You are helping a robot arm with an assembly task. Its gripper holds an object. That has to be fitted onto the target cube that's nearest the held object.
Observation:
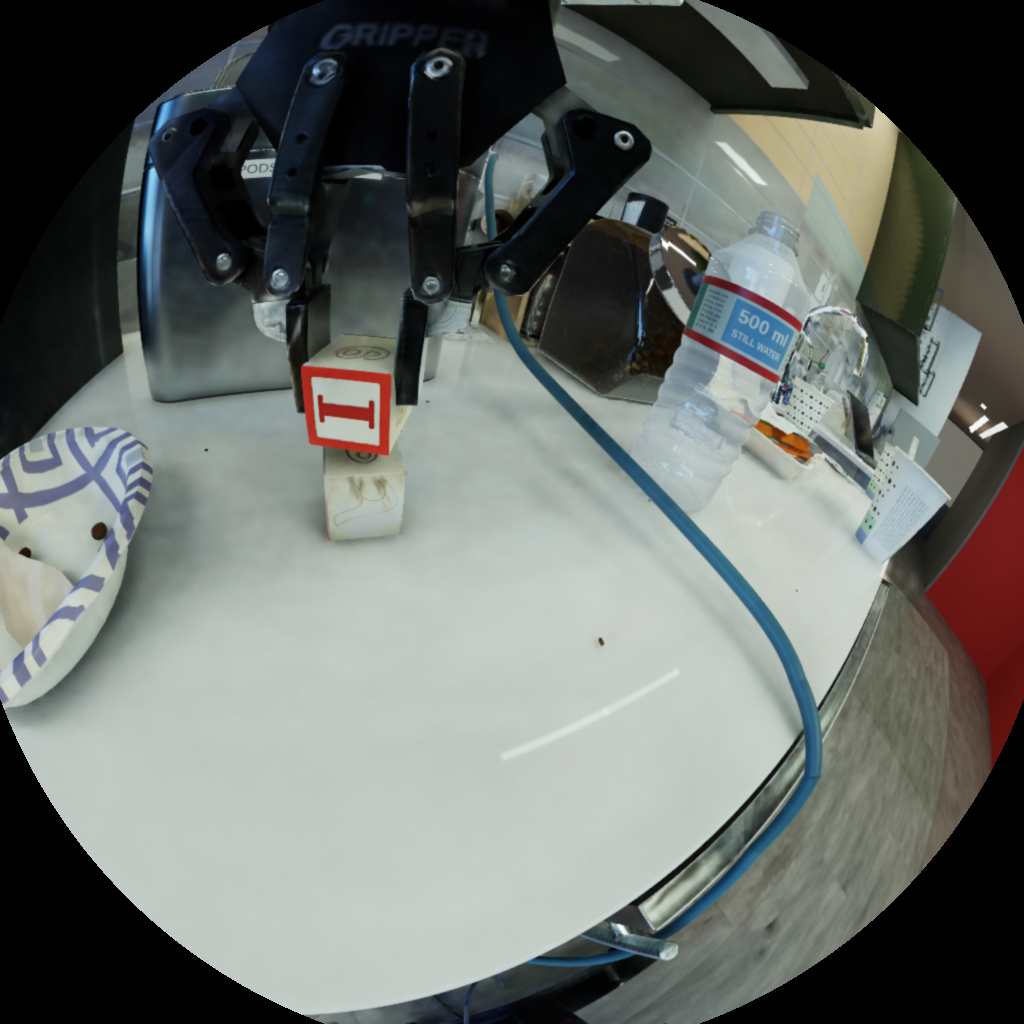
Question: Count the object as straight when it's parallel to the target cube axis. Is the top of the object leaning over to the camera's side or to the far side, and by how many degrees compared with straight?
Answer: To the camera's side, 5 degrees.
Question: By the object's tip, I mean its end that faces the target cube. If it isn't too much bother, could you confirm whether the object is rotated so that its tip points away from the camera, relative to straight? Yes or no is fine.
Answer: Yes
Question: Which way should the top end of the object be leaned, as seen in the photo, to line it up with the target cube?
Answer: Right
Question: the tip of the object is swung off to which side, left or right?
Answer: right
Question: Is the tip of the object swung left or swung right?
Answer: It's swung right.
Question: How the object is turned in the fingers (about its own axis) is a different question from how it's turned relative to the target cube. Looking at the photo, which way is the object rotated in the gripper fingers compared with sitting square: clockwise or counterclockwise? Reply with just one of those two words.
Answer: clockwise
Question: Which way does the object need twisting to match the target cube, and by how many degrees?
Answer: Counterclockwise, 25°
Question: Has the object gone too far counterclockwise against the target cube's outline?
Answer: No
